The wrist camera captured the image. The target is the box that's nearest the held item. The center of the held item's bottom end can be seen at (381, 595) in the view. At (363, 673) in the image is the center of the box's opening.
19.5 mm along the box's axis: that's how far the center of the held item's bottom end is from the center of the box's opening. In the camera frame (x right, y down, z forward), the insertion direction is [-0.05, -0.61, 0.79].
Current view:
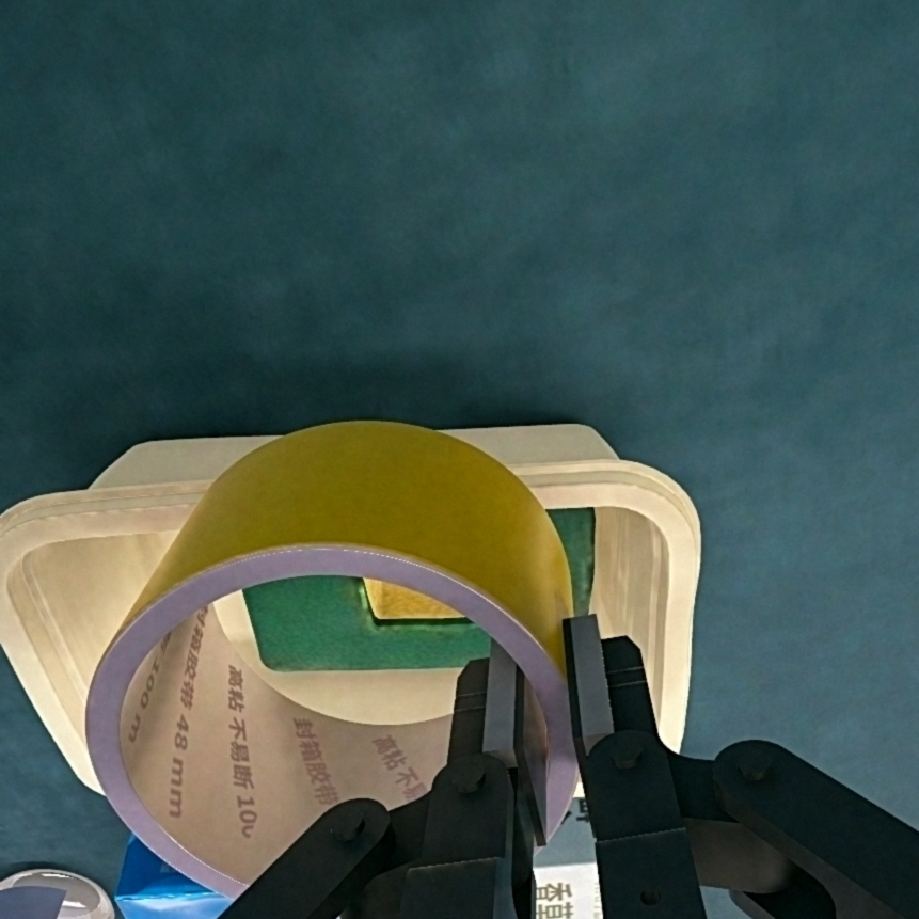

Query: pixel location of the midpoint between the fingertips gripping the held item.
(554, 681)
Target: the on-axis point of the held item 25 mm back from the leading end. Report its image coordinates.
(364, 662)
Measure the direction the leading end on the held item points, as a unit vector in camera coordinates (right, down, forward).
[-0.02, -0.47, 0.88]
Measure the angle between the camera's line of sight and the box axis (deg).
48°
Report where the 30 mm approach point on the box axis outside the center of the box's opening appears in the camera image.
(350, 762)
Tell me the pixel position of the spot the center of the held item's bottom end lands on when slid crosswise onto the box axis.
(355, 728)
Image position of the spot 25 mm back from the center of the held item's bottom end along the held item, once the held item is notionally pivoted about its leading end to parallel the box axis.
(370, 677)
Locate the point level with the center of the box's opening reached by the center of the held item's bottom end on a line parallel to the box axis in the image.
(388, 542)
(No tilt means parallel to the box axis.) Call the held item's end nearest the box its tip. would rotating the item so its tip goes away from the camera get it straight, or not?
no
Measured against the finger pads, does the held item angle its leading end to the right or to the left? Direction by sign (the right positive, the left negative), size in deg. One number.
1
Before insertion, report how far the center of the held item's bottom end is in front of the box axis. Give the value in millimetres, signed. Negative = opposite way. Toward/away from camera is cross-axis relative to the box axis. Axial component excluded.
48.6
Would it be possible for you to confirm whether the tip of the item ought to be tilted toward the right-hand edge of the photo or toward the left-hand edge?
It ought to be tilted toward the left-hand edge.
